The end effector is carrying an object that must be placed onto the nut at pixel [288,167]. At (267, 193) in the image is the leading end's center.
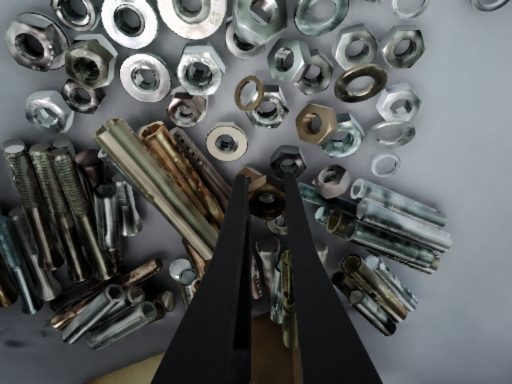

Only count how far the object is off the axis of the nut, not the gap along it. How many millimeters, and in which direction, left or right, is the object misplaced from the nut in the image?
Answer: 8.5 mm, left

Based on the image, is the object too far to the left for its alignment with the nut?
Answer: Yes

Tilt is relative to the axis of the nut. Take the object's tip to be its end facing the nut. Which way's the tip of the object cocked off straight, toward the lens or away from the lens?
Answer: Away

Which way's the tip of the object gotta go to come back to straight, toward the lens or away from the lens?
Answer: Toward

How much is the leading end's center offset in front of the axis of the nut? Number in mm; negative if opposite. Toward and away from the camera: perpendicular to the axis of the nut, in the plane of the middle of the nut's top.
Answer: -5.7
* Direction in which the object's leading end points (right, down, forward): [0.03, -0.52, 0.85]
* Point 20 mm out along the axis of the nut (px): (291, 200)
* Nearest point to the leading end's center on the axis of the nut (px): (289, 180)
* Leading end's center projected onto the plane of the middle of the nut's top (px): (267, 179)
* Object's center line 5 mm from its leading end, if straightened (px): (267, 201)
